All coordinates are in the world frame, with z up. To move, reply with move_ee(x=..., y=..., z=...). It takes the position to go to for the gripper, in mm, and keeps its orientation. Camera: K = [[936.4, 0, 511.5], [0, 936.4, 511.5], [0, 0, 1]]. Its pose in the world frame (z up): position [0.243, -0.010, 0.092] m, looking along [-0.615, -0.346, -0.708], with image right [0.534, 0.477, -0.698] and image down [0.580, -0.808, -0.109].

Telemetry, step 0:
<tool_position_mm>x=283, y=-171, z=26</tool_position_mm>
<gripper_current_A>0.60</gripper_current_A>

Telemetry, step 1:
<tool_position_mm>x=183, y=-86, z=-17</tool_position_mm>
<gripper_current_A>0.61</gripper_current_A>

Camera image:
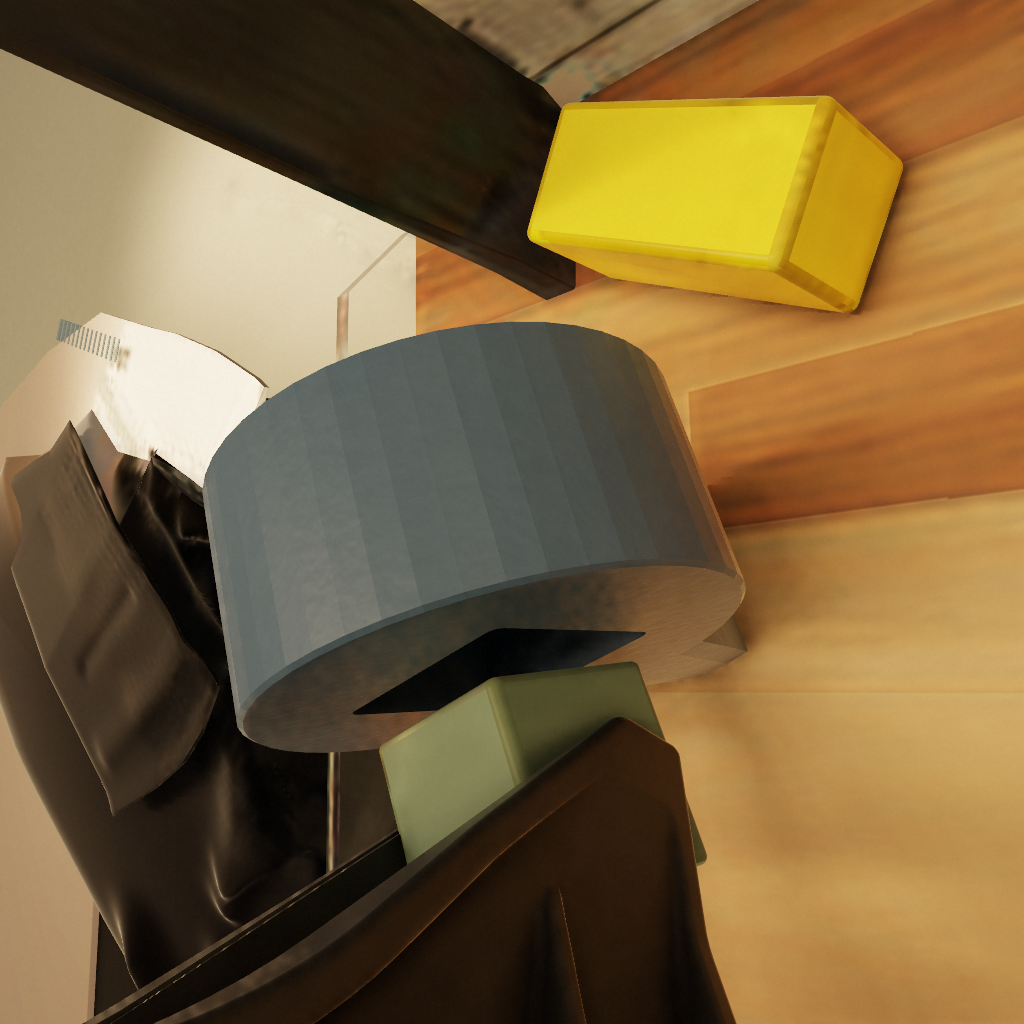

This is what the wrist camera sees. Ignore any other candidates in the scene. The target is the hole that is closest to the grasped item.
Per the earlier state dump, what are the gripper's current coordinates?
x=183, y=-86, z=-17
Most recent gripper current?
0.61 A
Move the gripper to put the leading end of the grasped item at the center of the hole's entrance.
move_ee(x=180, y=-83, z=-16)
